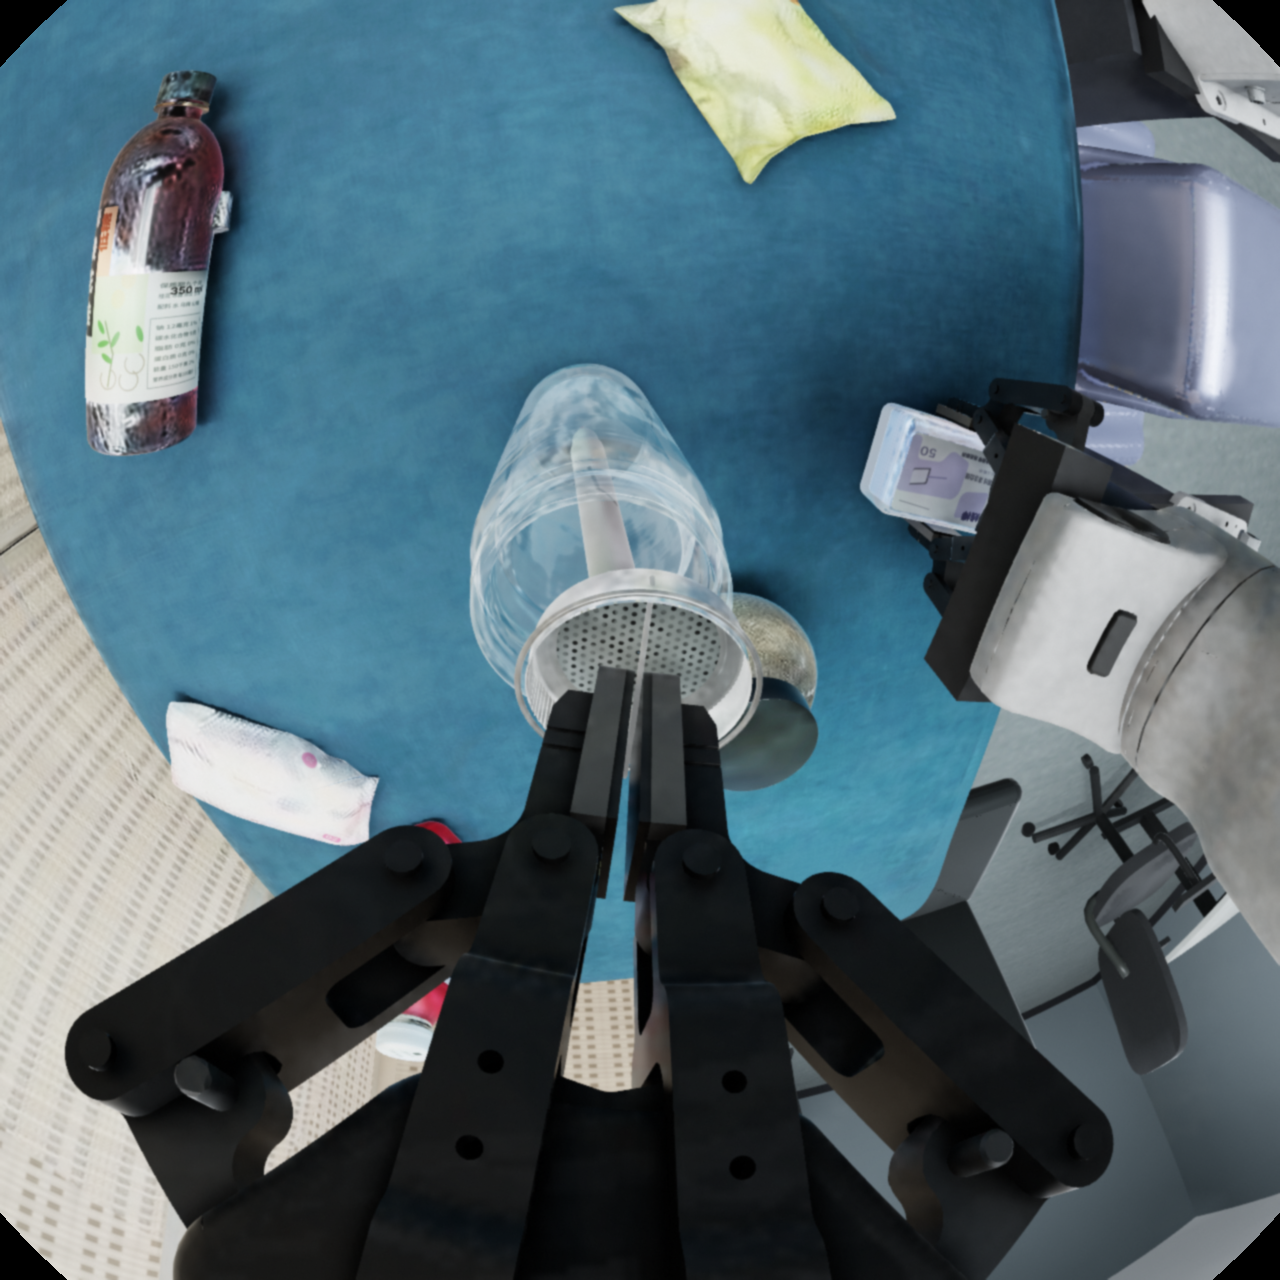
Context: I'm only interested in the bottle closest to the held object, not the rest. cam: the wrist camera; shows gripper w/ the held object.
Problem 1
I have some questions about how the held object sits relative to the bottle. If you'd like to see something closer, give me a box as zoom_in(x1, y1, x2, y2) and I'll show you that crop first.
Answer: zoom_in(370, 310, 880, 820)
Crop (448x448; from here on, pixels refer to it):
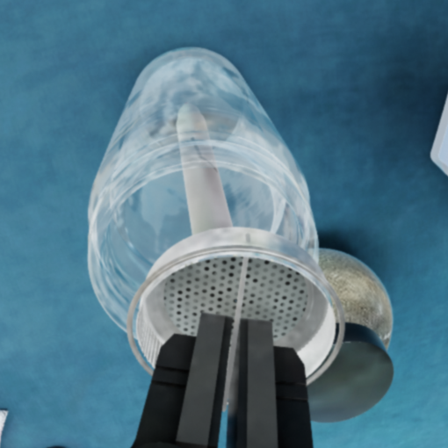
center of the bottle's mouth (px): (204, 268)
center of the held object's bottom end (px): (235, 299)
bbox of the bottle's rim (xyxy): [98, 167, 309, 349]
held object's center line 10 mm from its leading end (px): (235, 327)
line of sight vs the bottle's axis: 31°
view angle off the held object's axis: 40°
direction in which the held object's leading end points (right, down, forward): [-0.01, -0.63, 0.77]
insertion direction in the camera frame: [-0.10, -0.55, 0.83]
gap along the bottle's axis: 0.5 cm
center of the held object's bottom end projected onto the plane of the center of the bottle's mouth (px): (233, 288)

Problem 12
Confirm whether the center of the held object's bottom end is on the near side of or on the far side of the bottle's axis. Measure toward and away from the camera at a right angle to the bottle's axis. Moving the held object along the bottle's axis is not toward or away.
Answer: far side

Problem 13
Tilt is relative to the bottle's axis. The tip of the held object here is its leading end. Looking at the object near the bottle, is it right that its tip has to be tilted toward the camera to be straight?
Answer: No

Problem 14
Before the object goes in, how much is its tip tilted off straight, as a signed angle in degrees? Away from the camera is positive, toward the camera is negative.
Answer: -5°

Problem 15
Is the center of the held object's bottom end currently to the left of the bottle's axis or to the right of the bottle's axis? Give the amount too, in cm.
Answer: 0.7 cm right

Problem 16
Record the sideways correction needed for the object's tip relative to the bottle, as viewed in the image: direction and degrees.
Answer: Left, 6°
